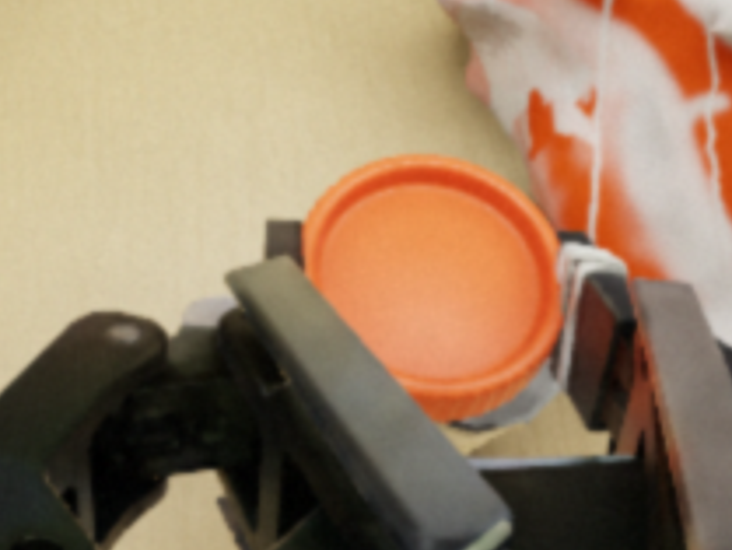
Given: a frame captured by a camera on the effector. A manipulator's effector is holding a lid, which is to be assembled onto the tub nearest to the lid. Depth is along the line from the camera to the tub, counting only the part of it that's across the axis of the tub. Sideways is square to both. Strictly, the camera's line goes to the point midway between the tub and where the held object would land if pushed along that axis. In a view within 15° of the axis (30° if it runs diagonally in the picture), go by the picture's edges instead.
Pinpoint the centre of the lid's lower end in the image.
(425, 293)
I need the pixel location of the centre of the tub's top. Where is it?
(475, 325)
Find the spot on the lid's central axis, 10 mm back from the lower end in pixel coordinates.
(436, 266)
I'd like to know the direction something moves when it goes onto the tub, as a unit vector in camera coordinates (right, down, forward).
[0.05, 0.49, 0.87]
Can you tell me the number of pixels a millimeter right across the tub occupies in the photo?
4.8
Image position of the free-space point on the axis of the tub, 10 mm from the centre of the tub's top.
(486, 307)
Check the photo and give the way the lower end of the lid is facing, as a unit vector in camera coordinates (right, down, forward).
[0.01, 0.59, 0.81]
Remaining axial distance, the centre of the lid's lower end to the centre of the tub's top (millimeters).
17.4 mm
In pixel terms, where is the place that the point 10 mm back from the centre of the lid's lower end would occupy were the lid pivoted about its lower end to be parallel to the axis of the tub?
(434, 272)
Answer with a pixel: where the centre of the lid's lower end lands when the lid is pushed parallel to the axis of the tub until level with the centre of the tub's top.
(412, 324)
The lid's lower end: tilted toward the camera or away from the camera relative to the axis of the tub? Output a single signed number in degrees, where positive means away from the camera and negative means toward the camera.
-7
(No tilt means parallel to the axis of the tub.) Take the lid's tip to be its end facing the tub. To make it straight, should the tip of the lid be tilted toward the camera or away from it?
The tip should be tilted 7° away from the camera.
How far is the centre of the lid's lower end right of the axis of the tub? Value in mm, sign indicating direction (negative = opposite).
-11.7
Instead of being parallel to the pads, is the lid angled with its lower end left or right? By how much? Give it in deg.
0 degrees
